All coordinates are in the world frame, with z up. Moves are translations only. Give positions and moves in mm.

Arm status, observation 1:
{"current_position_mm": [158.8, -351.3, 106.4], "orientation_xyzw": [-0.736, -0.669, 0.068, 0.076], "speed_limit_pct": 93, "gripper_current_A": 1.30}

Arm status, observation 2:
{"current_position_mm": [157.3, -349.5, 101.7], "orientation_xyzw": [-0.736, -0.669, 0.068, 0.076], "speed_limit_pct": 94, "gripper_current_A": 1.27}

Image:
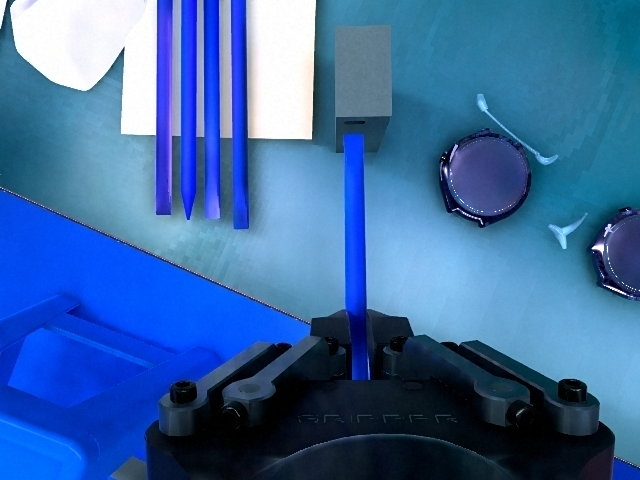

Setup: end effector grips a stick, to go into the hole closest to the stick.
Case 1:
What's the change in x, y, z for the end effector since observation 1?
[-1.5, 1.8, -4.7]
